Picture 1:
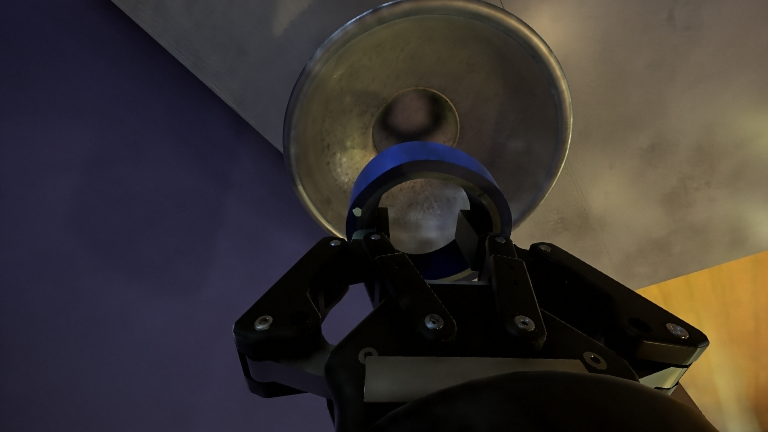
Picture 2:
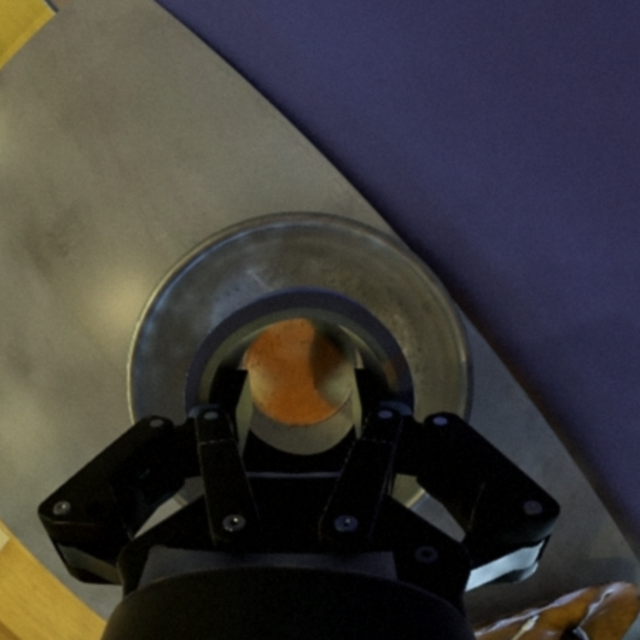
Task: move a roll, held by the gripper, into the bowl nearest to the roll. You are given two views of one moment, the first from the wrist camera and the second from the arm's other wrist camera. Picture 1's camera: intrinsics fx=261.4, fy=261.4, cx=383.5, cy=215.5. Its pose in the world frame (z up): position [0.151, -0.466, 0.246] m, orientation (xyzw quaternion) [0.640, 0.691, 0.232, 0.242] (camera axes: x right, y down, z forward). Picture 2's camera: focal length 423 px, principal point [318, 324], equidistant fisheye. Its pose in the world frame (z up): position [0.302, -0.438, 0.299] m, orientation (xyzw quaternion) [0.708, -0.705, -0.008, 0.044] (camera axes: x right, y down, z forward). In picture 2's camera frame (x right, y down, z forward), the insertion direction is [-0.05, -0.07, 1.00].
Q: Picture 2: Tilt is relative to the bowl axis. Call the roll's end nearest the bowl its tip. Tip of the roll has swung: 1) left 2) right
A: 1
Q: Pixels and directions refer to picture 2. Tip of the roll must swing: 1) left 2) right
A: 2
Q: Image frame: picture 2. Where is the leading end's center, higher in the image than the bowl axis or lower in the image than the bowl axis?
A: higher
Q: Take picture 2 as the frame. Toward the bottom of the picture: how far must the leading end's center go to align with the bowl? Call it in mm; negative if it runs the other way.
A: 10.2
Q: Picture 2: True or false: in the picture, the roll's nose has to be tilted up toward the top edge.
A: False
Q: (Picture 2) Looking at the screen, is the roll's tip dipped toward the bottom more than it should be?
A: No
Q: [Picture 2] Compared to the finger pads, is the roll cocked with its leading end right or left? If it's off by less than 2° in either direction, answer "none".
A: left
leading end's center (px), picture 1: [422, 213]
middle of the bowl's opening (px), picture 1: [420, 173]
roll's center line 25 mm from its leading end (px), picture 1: [424, 236]
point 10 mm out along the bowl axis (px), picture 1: [421, 180]
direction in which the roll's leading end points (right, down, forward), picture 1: [0.06, -0.56, 0.83]
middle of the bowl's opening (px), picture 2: [301, 397]
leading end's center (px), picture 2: [301, 393]
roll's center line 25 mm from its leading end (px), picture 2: [303, 413]
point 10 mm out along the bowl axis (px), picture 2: [301, 402]
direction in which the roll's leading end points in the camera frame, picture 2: [-0.08, -0.16, 0.98]
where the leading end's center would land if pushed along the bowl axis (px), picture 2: [300, 378]
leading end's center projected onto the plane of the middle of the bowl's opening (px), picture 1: [418, 185]
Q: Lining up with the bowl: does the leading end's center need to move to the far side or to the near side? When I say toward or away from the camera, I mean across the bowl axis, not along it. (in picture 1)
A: near side
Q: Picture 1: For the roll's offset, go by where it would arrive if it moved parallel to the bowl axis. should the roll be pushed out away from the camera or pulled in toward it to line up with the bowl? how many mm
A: pulled in toward the camera, 10.0 mm
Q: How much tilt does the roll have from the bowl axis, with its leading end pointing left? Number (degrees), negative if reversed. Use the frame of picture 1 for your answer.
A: 0
